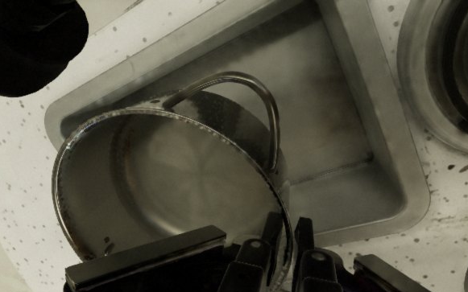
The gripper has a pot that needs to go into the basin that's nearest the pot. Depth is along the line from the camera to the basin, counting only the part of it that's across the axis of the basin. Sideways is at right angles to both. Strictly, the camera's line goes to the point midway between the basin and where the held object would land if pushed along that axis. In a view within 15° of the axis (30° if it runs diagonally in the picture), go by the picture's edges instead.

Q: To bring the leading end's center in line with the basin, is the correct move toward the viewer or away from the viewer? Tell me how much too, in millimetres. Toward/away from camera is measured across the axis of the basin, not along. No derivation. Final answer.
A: away, 5.5 mm
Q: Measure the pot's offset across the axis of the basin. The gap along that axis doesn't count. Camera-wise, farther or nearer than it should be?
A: Nearer
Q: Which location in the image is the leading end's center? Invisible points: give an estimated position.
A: (201, 173)
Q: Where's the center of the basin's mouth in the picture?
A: (213, 164)
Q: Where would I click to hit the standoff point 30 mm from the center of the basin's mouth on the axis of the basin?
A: (200, 183)
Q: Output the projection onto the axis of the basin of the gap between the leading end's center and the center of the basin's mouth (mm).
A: 27.4 mm
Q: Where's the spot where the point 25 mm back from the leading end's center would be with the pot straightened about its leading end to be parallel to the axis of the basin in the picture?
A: (187, 192)
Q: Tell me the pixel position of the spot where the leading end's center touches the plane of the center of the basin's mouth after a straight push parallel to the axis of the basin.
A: (212, 156)
